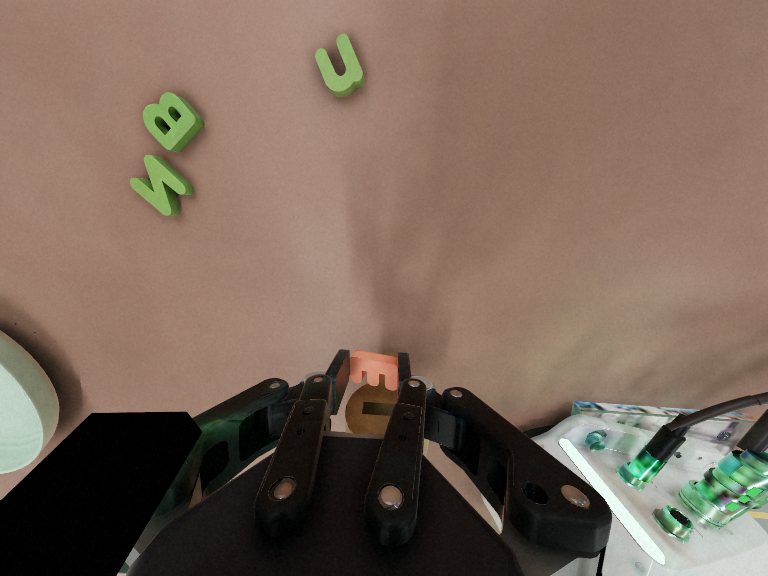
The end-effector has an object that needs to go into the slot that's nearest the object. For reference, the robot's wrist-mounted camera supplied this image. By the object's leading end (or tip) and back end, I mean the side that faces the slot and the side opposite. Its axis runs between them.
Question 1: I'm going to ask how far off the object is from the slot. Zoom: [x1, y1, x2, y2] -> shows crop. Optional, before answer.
[320, 340, 450, 470]
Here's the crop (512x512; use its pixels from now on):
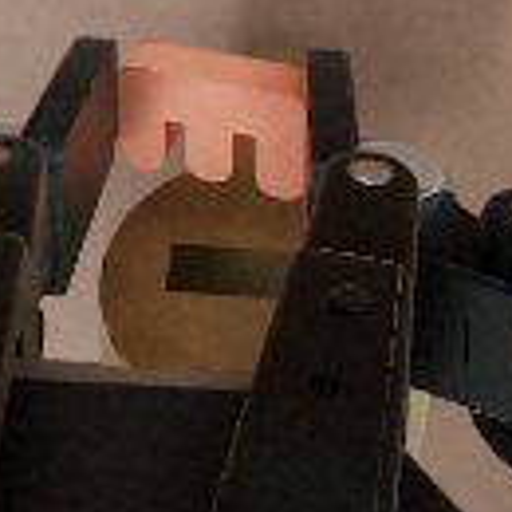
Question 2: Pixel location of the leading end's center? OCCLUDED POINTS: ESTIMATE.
(215, 168)
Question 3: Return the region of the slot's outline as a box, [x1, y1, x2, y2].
[164, 243, 375, 305]
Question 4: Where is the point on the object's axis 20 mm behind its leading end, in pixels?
(219, 69)
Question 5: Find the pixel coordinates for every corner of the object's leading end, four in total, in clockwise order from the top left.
(140, 135), (306, 171), (297, 205), (123, 166)
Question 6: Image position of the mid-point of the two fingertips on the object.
(217, 104)
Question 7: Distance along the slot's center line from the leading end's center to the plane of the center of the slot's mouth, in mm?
12.6 mm
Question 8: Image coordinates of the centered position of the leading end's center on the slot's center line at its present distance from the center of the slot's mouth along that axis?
(275, 212)
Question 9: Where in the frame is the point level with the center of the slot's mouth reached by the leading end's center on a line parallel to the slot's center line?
(212, 227)
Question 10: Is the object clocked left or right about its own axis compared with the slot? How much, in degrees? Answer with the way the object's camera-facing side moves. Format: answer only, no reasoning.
Left, 12.2°
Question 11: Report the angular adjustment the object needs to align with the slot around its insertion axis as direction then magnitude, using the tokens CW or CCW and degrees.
CCW 12.2
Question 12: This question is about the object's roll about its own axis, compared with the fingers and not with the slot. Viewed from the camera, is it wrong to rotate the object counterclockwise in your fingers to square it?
No
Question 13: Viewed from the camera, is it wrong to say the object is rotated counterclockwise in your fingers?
Yes
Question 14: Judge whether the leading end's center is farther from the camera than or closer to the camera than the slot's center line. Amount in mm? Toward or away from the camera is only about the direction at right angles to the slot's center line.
Farther, 8.8 mm
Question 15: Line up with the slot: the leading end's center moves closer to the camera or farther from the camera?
Closer
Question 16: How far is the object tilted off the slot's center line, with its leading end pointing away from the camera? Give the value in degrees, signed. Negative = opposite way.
0.5
